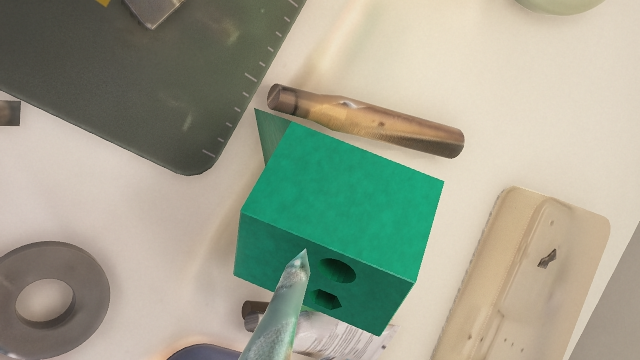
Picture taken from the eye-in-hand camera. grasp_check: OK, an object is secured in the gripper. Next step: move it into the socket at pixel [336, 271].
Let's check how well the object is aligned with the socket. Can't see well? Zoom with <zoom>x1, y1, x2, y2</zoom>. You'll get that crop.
<zoom>120, 50, 430, 360</zoom>
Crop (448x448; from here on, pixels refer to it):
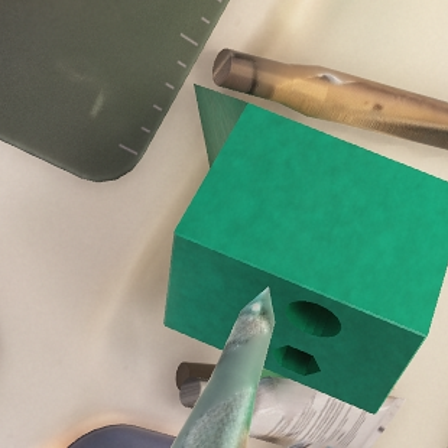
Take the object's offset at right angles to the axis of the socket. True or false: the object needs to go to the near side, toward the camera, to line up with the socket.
False
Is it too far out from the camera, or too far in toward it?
Too far in toward the camera, 19 mm.
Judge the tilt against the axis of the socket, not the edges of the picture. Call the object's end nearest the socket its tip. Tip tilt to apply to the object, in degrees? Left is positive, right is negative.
-4.1°
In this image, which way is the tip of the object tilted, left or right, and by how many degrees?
Left, 4.1 degrees
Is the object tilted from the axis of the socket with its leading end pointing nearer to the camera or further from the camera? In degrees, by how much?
further, 3.9°
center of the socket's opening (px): (313, 319)
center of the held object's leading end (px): (268, 286)
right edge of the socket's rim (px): (340, 331)
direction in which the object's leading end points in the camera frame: [0.26, -0.69, 0.68]
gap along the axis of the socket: 8 mm
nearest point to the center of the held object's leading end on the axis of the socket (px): (302, 345)
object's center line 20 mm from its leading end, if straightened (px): (235, 360)
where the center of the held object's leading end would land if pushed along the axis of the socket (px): (280, 259)
